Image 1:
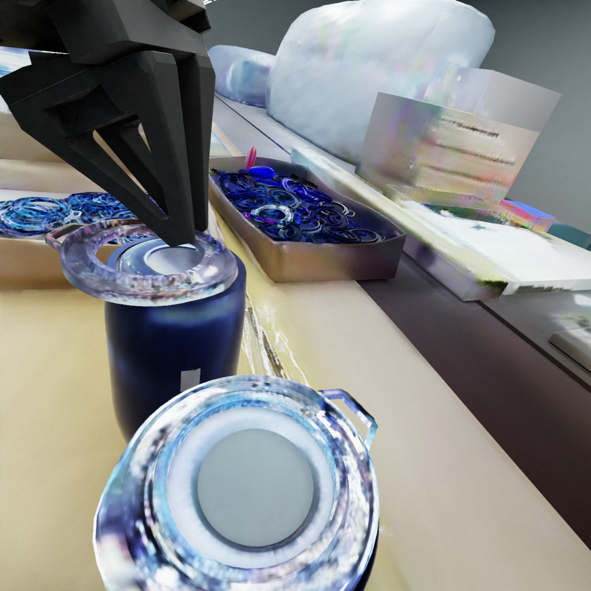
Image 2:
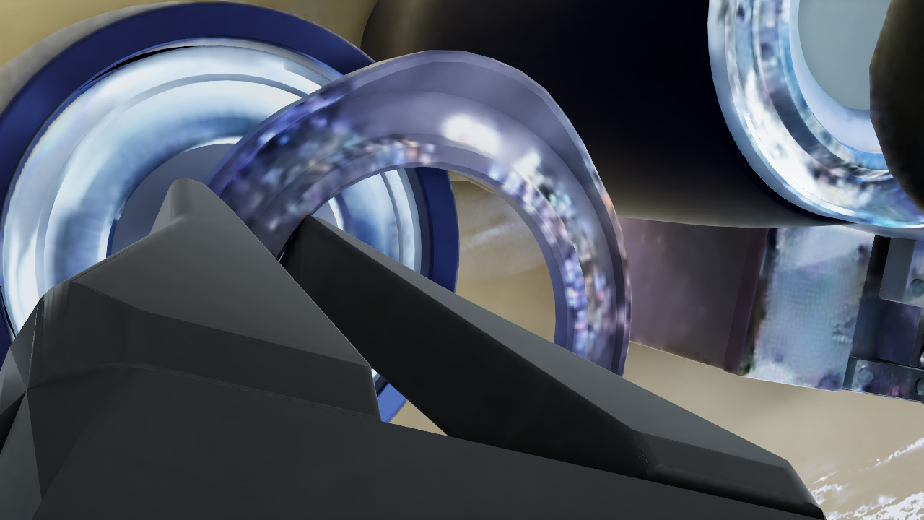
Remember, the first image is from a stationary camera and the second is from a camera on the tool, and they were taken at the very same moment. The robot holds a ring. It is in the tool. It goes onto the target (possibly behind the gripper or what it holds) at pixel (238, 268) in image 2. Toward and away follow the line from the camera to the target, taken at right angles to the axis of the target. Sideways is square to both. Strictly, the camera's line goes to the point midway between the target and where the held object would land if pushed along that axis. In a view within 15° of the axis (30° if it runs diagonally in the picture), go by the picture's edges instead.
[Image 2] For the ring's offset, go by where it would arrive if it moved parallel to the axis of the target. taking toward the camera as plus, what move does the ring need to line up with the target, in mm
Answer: +24.1 mm

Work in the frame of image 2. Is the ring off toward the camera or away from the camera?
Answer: away from the camera
